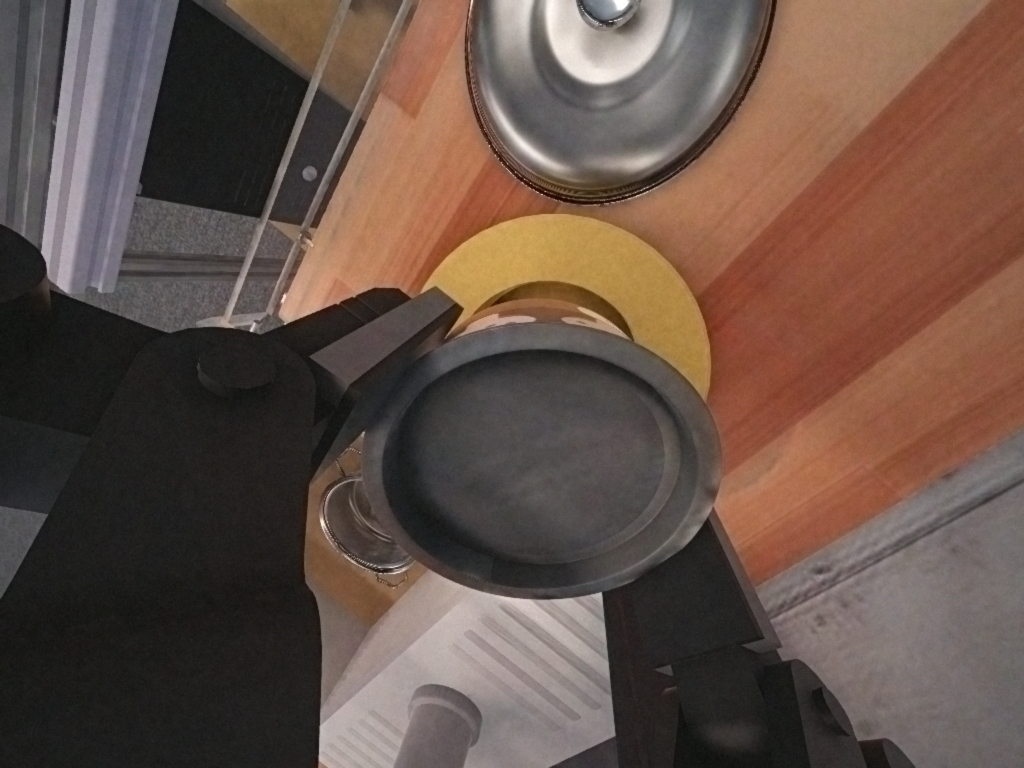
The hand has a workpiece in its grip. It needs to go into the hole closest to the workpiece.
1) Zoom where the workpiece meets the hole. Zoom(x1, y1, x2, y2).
zoom(350, 260, 700, 610)
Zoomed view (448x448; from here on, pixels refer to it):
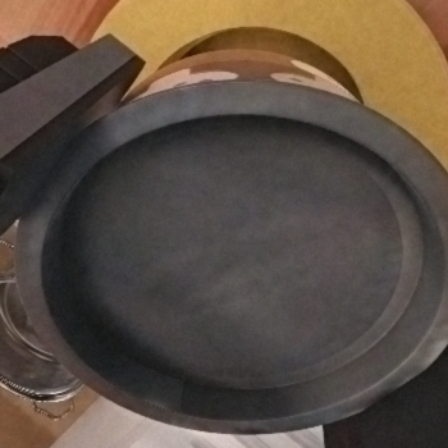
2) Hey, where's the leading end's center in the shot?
(236, 193)
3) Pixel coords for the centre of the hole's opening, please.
(247, 155)
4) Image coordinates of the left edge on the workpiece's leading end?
(95, 152)
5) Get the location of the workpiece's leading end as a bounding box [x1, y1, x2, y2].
[93, 48, 383, 300]
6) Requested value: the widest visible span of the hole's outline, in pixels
249
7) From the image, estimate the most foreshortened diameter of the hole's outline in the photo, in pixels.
236
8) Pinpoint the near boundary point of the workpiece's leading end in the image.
(294, 57)
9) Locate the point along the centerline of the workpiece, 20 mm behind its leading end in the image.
(237, 254)
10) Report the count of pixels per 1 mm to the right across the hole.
3.8
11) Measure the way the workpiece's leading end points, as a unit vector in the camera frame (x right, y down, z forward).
[0.05, -0.45, 0.89]
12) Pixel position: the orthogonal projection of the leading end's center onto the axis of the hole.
(233, 189)
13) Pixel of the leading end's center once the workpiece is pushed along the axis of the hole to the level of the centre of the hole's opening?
(249, 158)
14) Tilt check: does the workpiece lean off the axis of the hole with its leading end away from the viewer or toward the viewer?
toward
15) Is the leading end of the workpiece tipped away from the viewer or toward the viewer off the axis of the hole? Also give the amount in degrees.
5.9° toward
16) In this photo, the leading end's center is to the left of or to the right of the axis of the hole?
right
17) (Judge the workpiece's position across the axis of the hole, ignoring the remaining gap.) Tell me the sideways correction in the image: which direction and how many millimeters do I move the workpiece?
Left, 0.9 mm
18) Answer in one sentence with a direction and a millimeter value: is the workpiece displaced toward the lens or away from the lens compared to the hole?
It is displaced 0.6 mm away from the lens.
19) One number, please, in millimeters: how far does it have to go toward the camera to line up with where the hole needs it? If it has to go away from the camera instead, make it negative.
+0.6 mm
